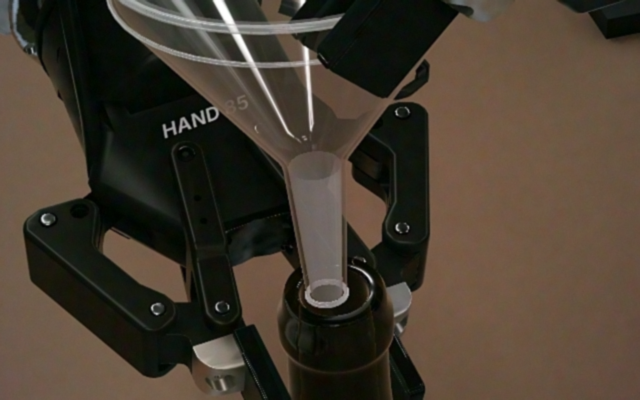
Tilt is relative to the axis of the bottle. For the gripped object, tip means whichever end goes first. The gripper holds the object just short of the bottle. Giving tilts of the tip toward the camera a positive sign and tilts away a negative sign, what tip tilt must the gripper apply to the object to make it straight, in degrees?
-7.3°
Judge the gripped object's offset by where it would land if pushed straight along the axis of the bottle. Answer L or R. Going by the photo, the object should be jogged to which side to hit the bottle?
R
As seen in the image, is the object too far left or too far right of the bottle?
Too far left
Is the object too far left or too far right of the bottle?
left
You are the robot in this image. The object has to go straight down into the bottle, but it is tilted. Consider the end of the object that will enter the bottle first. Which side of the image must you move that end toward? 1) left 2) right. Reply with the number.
1
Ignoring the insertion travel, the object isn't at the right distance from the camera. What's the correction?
Move it farther from the camera.
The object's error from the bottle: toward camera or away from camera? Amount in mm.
Toward camera, 7 mm.
